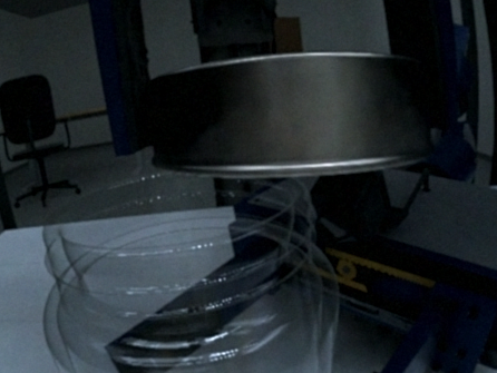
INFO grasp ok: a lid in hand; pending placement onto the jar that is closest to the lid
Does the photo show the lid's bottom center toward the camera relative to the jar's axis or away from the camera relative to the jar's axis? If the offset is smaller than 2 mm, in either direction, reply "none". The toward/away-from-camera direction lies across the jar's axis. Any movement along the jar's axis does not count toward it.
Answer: away
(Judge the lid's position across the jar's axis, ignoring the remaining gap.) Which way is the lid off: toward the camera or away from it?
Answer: Away from the camera, 16 mm.
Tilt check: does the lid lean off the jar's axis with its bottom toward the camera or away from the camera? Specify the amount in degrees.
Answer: toward, 1.5°
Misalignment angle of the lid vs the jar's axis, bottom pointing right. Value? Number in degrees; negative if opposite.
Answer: +1.0
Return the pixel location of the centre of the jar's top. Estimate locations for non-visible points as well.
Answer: (173, 194)
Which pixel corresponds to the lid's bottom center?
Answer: (292, 146)
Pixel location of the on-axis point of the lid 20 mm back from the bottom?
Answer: (285, 70)
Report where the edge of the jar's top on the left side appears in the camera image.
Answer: (55, 206)
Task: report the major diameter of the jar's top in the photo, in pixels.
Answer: 269 px
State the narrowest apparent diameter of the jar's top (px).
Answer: 82 px
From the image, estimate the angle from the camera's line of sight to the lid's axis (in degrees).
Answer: 81.9°
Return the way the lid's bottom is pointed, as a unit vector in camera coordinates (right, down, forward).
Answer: [0.12, 0.93, 0.35]
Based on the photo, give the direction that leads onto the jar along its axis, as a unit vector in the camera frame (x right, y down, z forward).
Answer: [0.10, 0.92, 0.37]
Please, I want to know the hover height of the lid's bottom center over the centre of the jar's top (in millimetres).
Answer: 6 mm
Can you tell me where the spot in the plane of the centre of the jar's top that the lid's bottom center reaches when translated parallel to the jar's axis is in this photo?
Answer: (293, 168)
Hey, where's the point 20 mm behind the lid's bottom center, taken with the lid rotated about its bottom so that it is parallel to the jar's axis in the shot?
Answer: (287, 70)
